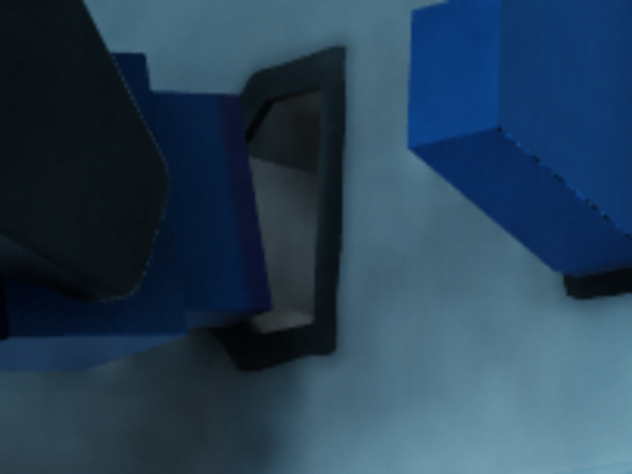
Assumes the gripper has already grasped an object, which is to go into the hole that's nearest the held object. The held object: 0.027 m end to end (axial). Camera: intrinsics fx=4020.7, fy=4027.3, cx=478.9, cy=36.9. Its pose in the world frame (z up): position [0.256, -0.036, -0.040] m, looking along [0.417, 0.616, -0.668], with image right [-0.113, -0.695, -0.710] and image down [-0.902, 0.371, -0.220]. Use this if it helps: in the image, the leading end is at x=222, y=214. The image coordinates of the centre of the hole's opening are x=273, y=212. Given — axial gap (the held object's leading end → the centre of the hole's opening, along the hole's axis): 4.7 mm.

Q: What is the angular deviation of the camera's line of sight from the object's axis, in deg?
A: 48
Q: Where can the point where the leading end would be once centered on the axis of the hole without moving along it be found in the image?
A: x=225, y=200
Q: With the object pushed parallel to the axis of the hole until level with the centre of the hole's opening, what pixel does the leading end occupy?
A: x=269, y=226
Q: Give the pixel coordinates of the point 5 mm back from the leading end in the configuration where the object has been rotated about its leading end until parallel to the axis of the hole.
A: x=171, y=201
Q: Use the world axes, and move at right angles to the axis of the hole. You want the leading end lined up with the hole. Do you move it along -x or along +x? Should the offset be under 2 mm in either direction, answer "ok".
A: ok
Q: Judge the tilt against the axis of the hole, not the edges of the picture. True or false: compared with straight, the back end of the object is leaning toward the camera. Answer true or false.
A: true
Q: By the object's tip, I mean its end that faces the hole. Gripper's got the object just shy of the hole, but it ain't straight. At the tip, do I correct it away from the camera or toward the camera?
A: Toward
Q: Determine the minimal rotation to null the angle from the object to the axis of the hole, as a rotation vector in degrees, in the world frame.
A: [2, 10, 0]
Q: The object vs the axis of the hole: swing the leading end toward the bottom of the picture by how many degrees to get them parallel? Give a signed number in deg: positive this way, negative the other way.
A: 10
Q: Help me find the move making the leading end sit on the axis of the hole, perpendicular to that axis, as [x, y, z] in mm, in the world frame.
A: [0.9, -0.5, 0.0]
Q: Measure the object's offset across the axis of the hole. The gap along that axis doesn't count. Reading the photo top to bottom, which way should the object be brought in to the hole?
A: Toward the top
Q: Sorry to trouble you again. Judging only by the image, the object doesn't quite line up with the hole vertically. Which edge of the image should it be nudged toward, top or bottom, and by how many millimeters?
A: Top, 1 mm
